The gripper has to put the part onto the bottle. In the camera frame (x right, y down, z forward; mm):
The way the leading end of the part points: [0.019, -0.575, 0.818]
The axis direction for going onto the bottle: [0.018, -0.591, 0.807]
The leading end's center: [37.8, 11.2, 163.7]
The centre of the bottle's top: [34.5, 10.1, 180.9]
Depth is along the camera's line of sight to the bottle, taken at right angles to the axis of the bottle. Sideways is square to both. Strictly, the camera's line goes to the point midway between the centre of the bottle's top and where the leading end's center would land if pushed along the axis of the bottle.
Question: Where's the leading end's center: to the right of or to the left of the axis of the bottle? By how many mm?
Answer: Right, 6.1 mm
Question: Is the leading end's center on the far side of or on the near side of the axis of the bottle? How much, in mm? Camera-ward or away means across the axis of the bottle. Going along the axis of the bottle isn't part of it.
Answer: Near side, 7.9 mm
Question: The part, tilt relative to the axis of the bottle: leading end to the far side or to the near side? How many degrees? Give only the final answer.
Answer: Far side, 1 degree
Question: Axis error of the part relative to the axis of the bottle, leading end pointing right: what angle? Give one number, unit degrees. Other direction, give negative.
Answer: 0
